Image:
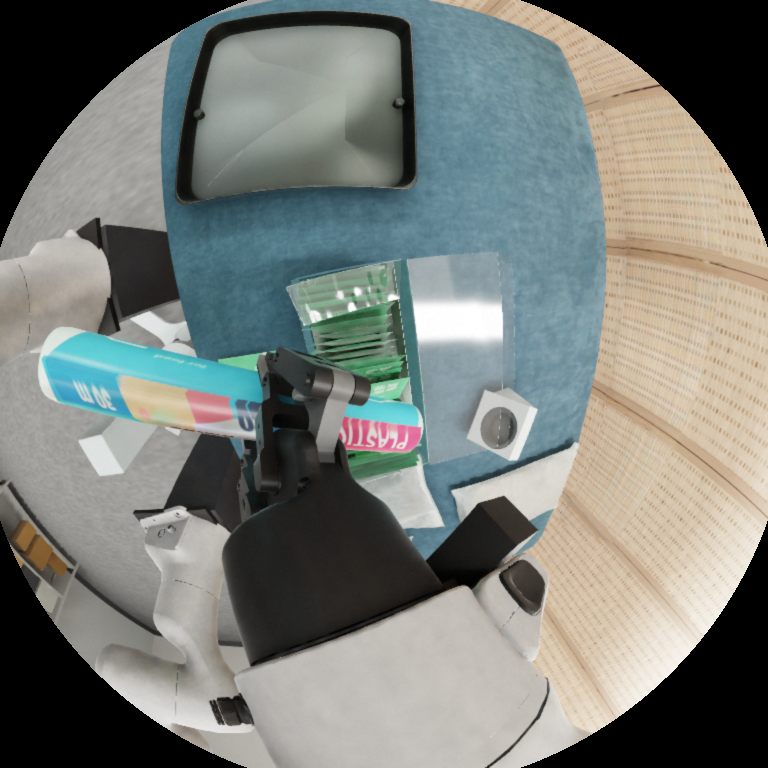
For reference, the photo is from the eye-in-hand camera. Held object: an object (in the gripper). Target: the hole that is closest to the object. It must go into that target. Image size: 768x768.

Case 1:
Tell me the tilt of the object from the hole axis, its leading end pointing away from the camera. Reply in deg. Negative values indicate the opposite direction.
0
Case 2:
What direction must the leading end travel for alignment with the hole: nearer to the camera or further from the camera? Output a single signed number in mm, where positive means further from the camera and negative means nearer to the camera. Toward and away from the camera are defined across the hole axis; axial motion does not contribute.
7
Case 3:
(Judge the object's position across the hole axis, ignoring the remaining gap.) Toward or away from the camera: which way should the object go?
Away from the camera
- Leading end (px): (406,428)
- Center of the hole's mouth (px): (498,427)
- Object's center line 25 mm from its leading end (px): (386,425)
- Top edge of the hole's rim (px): (500,410)
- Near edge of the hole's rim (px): (513,429)
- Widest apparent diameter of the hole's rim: 35 px
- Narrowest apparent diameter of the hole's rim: 30 px
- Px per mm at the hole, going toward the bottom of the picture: 0.7
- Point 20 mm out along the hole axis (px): (491,426)
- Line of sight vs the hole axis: 28°
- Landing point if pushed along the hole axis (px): (500,439)
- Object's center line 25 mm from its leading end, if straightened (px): (386,425)
